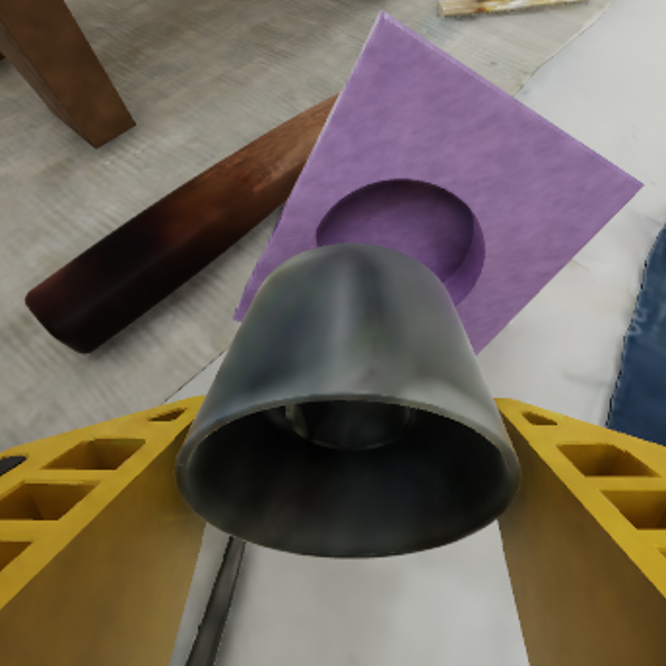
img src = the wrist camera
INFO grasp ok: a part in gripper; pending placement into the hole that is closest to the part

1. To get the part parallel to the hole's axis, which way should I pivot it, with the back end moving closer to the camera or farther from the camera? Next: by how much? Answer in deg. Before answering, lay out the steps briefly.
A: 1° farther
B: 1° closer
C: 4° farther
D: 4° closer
If it were straight, the part would be seen about 41° from end-on
It's seen about 45° from end-on
Its back end leans 45 - 41 = 4° farther from the camera, so its leading end points closer to the camera
So: D

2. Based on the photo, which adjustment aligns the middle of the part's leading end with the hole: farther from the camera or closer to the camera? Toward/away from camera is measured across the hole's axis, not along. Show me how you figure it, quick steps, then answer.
Leading end at (353, 321), hole at (397, 261)
Gap along the axis ≈ 34.3 mm
Pushed straight in, it lands at (355, 253)
Its miss has a component of 10.0 px closer to the camera
Scale that way ≈ 2.55 px/mm
Offset = 10.0 / 2.55 = 3.9 mm
So: farther

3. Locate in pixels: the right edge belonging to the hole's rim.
(484, 257)

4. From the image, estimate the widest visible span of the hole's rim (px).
175

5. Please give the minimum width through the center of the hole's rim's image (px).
147

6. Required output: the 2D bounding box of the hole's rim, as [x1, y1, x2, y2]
[310, 179, 485, 327]

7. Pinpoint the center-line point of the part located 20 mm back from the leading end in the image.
(351, 385)

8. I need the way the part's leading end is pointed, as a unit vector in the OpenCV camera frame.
[0.00, -0.60, 0.80]
